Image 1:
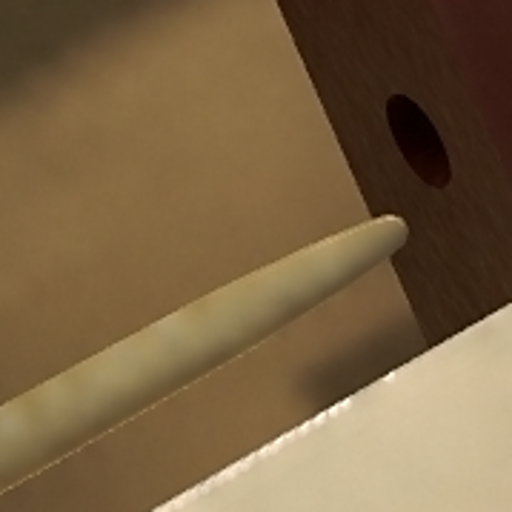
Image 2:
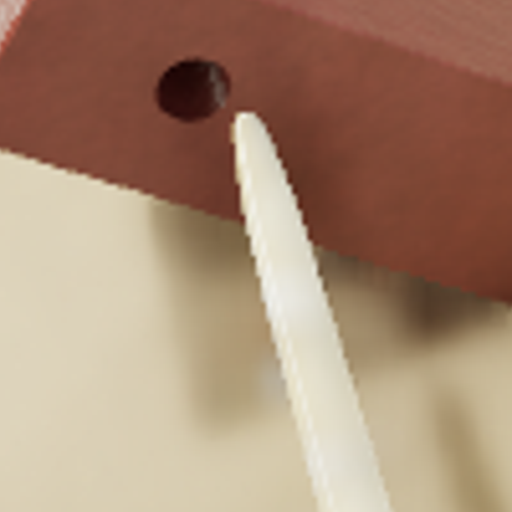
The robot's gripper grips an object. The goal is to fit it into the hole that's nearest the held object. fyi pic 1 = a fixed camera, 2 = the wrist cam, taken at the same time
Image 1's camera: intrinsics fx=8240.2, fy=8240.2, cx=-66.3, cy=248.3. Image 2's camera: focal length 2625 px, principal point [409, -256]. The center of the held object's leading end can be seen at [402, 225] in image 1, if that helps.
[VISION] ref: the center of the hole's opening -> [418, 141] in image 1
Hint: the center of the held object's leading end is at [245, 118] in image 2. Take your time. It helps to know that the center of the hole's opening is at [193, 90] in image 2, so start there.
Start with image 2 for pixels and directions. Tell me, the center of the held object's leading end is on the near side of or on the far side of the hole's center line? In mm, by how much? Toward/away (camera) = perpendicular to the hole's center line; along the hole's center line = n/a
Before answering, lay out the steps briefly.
Image 2: leading end at [245, 118], hole at [193, 90]
Image 1: leading end at [402, 225], hole at [418, 141]
Let g be the gap along the axis, d the offset away from image 2's camera, and s the offset to the right in image 2
s ≈ 4.4 mm
In image 2 it looks 4.3 mm out along the axis: 0.6 g + 0.8 d - 0.01 s = 4.3
In image 1 it looks 4.1 mm out along the axis: 0.92 g + 0.35 d - 0.17 s = 4.1
Solving: g = 4.5 mm, d = 2.1 mm
Answer: 2.1 mm to the far side
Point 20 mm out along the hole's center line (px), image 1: [199, 265]
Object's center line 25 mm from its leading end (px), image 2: [288, 275]
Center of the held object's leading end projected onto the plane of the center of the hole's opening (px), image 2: [238, 93]
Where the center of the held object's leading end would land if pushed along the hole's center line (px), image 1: [451, 198]
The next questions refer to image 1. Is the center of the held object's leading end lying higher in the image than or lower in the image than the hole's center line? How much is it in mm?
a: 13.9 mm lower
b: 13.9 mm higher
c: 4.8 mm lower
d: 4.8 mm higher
c
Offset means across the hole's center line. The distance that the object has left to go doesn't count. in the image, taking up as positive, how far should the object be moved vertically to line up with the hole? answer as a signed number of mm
+4.8 mm
